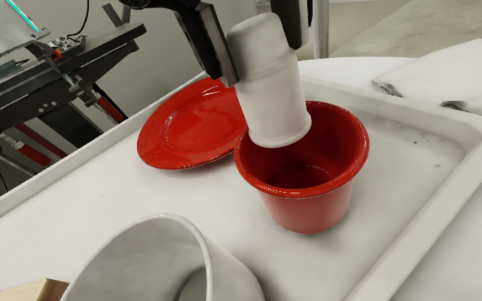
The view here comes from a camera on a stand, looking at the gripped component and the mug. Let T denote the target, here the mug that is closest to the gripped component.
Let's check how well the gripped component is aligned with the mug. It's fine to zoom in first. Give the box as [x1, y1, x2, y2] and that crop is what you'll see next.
[140, 0, 440, 300]
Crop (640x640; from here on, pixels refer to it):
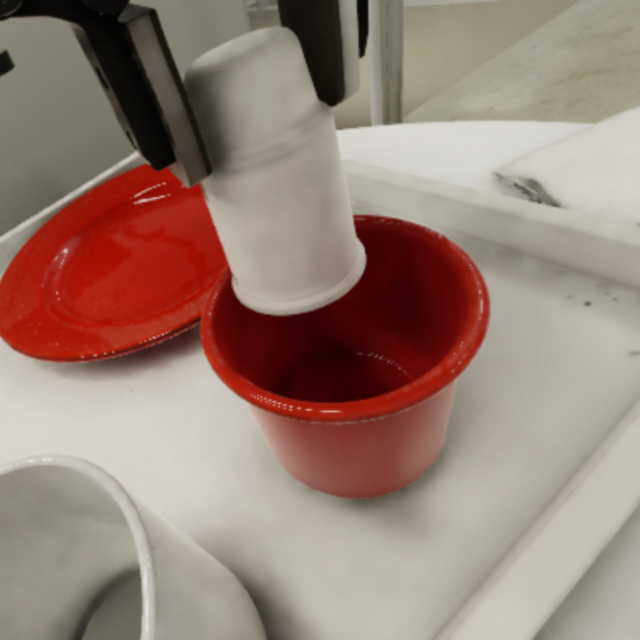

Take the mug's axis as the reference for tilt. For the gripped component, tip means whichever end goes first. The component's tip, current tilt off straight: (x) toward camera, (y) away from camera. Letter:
x

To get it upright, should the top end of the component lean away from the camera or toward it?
toward

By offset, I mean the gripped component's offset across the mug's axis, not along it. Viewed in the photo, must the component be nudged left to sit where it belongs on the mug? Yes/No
No

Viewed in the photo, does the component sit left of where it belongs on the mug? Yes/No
Yes

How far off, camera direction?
9.7 mm too far from the camera.

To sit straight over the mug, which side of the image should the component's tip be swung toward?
Left

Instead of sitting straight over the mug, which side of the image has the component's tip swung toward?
Right
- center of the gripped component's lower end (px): [296, 270]
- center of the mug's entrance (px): [328, 295]
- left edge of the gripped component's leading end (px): [234, 286]
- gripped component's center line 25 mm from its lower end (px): [279, 208]
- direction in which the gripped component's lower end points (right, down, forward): [0.34, 0.70, 0.63]

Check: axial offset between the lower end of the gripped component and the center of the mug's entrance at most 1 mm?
no
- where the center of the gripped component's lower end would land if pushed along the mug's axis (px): [299, 282]
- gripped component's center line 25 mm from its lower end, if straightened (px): [282, 209]
